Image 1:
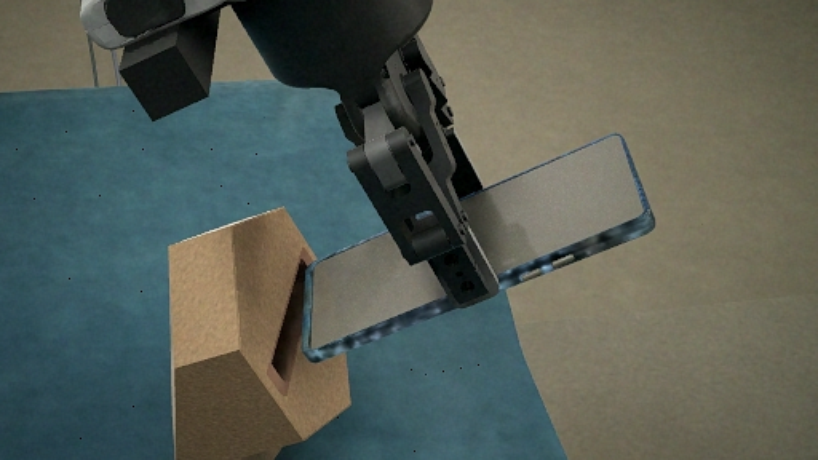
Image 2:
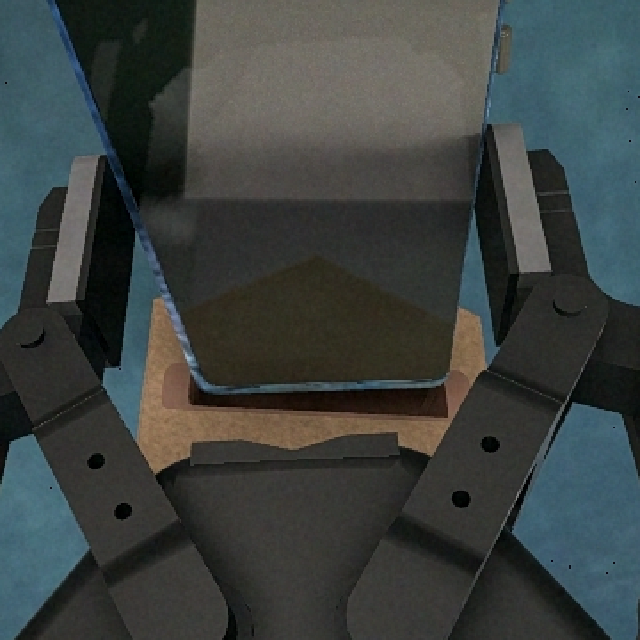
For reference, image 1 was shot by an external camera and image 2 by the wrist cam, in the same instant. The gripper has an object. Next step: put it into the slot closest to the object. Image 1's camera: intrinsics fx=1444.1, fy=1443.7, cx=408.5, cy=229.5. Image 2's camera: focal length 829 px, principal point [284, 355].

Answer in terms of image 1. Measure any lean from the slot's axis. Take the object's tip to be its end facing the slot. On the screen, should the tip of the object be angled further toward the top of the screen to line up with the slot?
Yes
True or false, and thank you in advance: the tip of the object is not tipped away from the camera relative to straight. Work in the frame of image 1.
True
